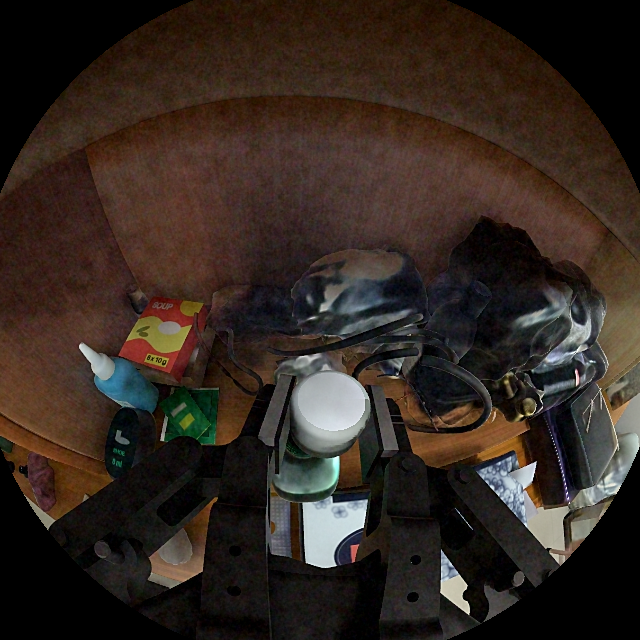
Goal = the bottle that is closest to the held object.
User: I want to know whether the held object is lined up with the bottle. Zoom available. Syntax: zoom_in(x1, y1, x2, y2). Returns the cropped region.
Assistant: zoom_in(240, 370, 380, 510)
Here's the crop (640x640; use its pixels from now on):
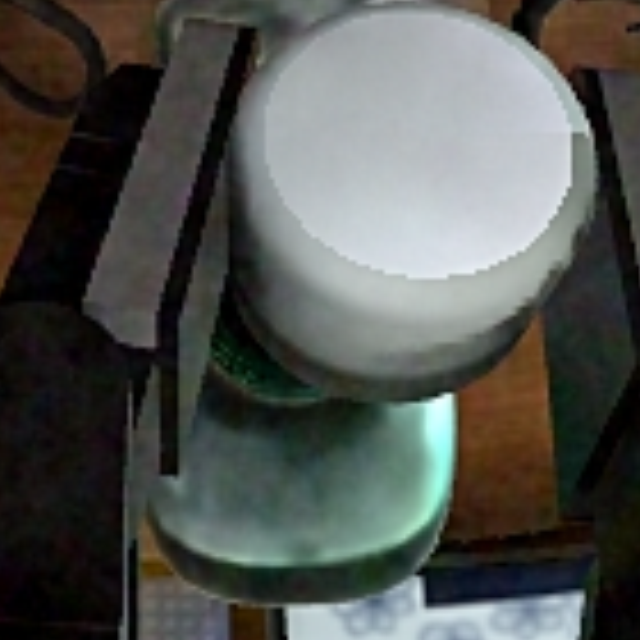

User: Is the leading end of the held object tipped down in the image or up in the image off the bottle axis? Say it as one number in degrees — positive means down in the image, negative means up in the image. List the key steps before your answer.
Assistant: Leading end at (386, 256)
20 mm back along its center line: (414, 159)
If it were straight, that would be at (407, 199)
The difference has a component of 41.1 px up in the image
At about 11.41 px/mm, that's 41.1 / 11.41 = 3.6 mm
Its back end leans asin(3.6 / 20) = 10° that way, so its leading end points down in the image
=> 10

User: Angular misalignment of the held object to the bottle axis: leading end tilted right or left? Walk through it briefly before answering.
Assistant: Leading end at (386, 256)
20 mm back along its center line: (414, 159)
If it were straight, that would be at (407, 199)
The difference has a component of 7.7 px right
At about 12.19 px/mm, that's 7.7 / 12.19 = 0.6 mm
Its back end leans asin(0.6 / 20) = 2° that way, so its leading end points left
=> left
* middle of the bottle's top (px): (292, 276)
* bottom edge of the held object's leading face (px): (390, 405)
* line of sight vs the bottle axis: 13°
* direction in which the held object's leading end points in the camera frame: [-0.10, 0.76, 0.64]

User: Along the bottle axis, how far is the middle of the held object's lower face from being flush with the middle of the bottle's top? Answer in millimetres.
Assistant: Hard to tell from nearly end-on: about 0 to 10 mm. A side view would help.
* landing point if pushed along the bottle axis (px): (379, 275)
